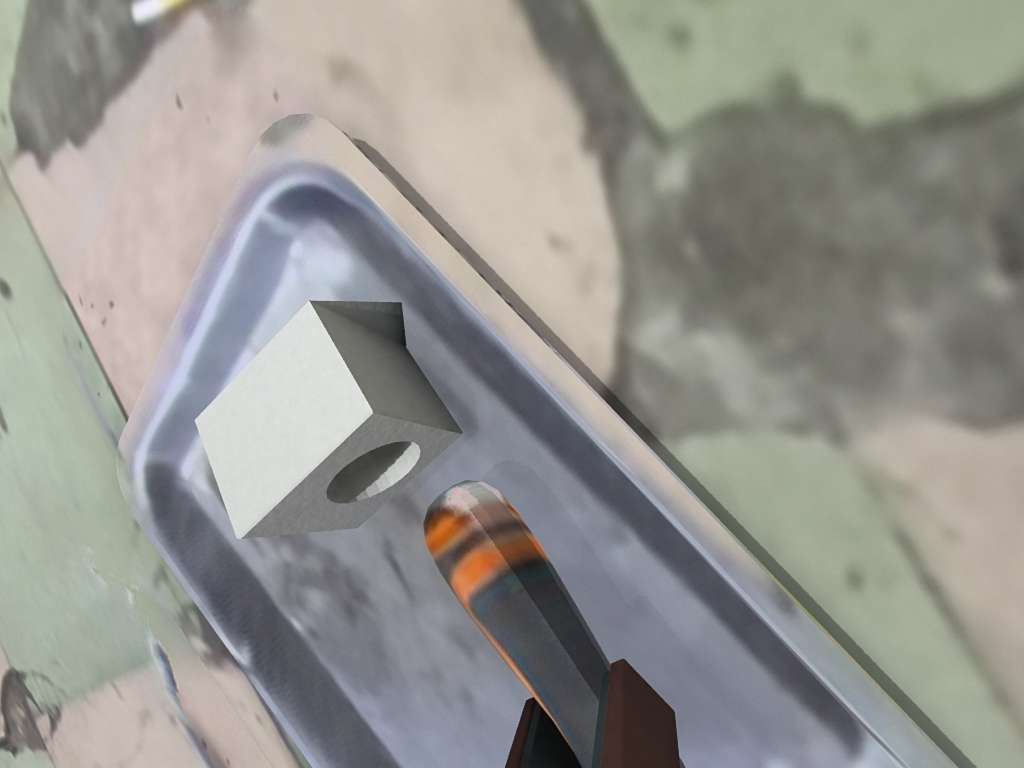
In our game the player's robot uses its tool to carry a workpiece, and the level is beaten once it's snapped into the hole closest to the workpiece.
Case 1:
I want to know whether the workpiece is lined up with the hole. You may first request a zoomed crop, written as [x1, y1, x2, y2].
[270, 258, 780, 768]
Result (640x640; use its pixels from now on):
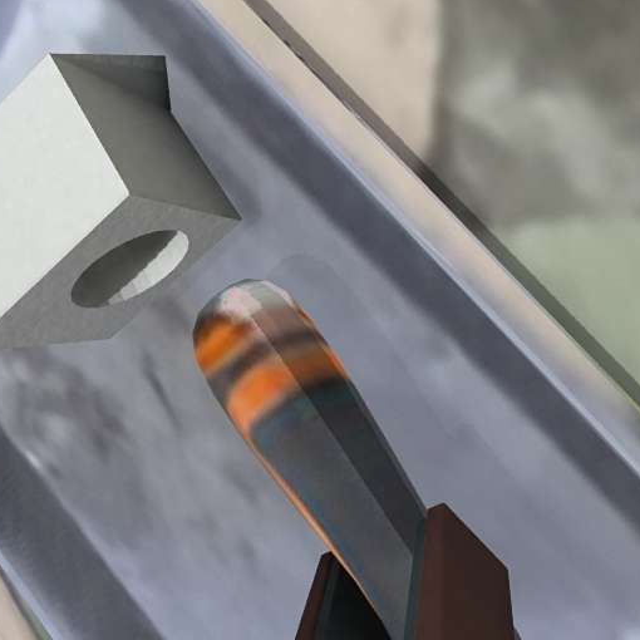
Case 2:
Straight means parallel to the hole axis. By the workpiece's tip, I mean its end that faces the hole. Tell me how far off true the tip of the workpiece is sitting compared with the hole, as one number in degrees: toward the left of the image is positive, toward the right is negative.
4°
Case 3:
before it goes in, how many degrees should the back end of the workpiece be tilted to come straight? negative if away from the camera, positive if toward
+14°
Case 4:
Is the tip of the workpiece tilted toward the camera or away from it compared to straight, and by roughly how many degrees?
Toward the camera, 14°
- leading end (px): (219, 292)
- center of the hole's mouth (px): (132, 270)
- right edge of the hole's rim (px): (188, 238)
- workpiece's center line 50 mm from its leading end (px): (345, 477)
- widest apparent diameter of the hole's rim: 132 px
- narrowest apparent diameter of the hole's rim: 52 px
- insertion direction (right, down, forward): [-0.55, -0.72, 0.42]
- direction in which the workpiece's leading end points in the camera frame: [-0.59, -0.79, 0.18]
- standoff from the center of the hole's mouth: 16.4 mm
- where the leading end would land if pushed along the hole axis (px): (187, 239)
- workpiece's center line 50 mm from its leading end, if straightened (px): (341, 493)
